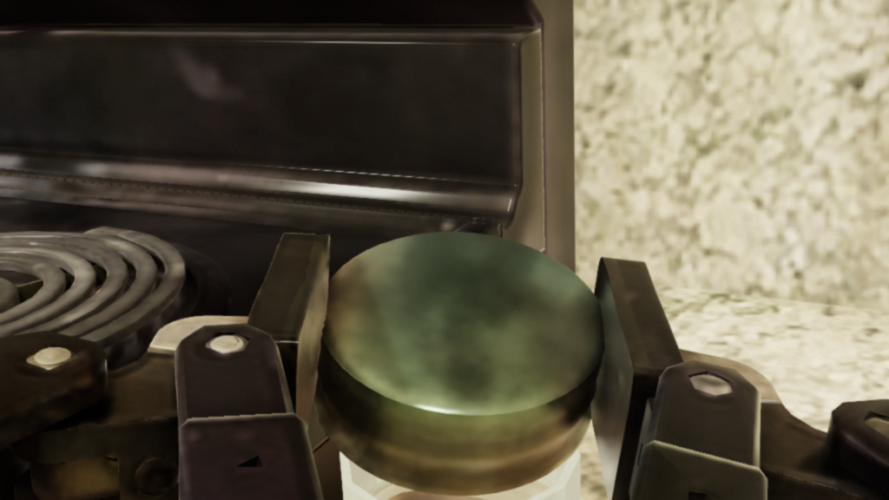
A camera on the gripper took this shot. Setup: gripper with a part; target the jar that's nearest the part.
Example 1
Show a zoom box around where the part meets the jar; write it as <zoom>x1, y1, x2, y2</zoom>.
<zoom>200, 30, 670, 500</zoom>
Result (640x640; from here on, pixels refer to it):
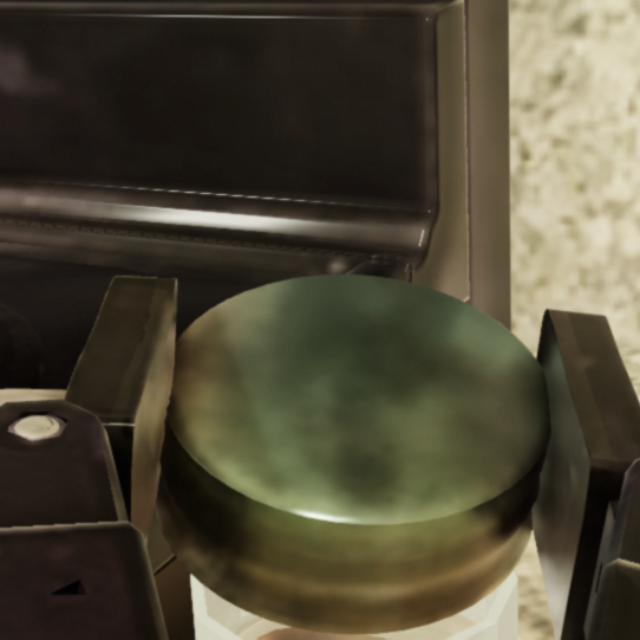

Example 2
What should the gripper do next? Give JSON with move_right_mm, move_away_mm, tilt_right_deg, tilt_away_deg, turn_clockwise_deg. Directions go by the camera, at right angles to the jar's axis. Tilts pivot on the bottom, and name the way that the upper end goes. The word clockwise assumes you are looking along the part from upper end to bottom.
{"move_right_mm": 0.2, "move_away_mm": 0.0, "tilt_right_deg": -7, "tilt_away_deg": 17, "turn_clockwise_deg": 0}
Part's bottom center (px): (345, 488)
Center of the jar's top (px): (351, 576)
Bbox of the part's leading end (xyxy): [155, 370, 532, 635]
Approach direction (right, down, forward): [0.05, 0.95, 0.31]
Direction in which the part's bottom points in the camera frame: [-0.07, 0.82, 0.56]
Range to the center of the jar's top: 16.7 cm
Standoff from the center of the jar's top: 11.7 mm
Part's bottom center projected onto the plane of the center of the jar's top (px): (349, 576)
